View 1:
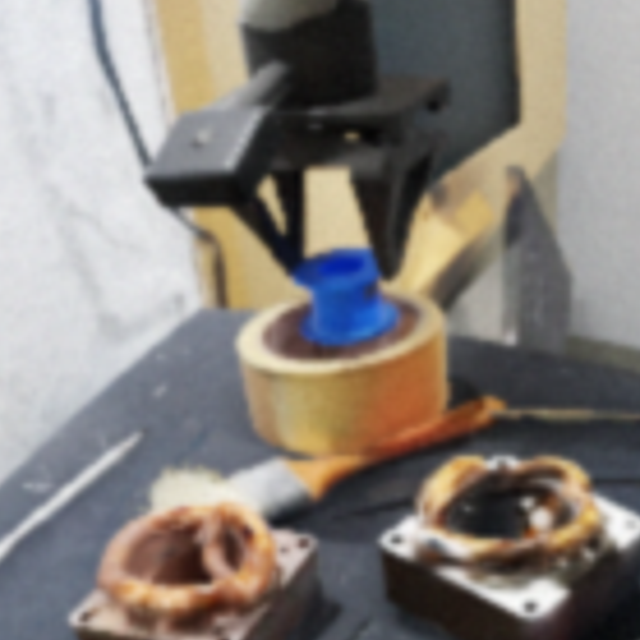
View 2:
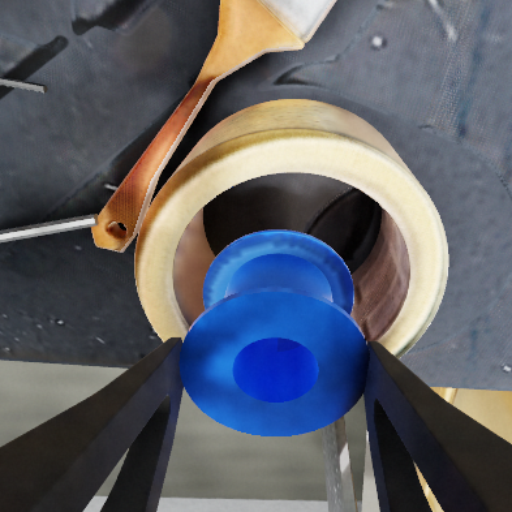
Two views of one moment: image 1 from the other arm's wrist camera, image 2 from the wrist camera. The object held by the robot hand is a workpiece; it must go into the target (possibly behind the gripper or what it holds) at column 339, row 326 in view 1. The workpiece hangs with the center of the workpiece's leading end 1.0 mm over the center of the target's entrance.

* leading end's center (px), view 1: [349, 322]
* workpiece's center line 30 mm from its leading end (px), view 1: [342, 273]
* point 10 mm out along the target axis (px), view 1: [337, 309]
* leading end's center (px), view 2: [279, 296]
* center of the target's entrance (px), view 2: [292, 286]
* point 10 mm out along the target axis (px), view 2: [292, 304]
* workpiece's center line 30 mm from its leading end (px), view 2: [276, 360]
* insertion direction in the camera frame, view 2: [0.00, -0.45, 0.89]
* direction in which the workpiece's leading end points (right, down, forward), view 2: [-0.02, -0.44, 0.90]
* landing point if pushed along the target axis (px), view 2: [279, 294]
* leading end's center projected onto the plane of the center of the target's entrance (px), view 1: [349, 323]
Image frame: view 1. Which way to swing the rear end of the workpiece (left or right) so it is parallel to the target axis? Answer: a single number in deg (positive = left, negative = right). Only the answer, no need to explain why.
-1
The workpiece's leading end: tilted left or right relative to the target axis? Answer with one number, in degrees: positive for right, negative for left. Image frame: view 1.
1
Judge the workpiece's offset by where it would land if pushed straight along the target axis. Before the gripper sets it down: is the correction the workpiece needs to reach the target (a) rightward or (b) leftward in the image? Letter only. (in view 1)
b
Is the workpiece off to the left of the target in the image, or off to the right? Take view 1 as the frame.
It's off to the right.
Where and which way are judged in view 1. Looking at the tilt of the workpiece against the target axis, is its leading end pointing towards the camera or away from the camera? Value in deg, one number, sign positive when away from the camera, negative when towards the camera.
0
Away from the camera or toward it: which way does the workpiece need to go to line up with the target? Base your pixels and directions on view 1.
toward
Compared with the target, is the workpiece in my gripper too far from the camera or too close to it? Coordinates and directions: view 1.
It's too far from the camera.
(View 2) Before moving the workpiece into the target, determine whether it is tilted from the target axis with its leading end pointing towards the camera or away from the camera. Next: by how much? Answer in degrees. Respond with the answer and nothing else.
away, 1°
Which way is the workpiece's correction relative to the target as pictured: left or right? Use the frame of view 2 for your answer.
Right
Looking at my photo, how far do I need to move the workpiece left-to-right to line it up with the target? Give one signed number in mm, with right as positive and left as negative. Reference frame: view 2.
+4.3 mm
